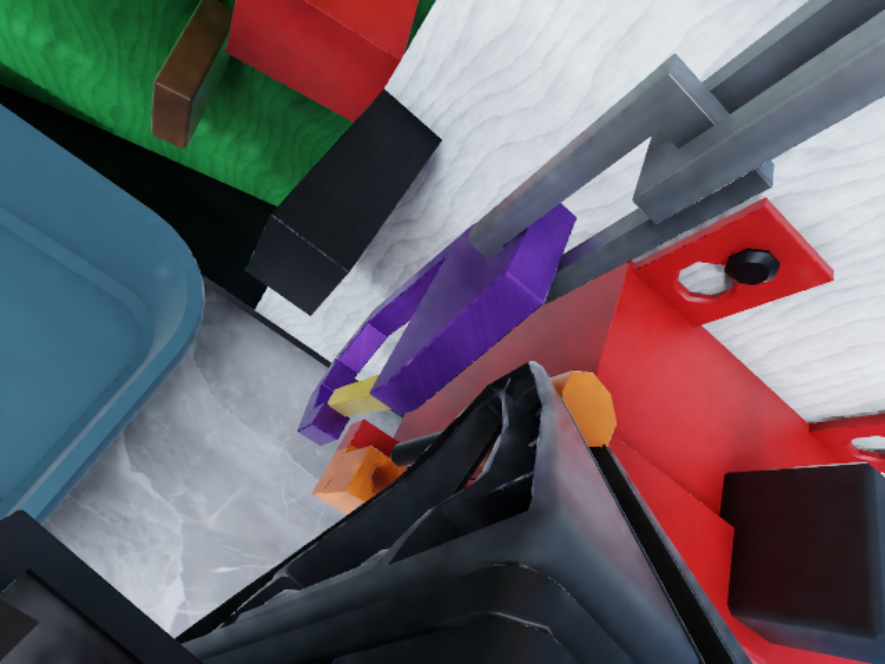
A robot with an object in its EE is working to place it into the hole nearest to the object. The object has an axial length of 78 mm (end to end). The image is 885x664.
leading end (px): [394, 457]
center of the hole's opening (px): [385, 478]
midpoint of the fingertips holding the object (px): [542, 406]
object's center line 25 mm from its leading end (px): [439, 445]
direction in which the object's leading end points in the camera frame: [-0.57, 0.31, 0.76]
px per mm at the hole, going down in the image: 3.1
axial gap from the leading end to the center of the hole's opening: 10.1 mm
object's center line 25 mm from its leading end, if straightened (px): [433, 447]
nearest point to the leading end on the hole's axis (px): [398, 475]
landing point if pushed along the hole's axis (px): [382, 460]
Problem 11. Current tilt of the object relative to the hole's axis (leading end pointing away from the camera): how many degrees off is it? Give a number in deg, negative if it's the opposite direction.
-4.4
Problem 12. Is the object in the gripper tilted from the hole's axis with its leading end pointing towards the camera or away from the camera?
towards
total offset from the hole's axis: 5.9 mm
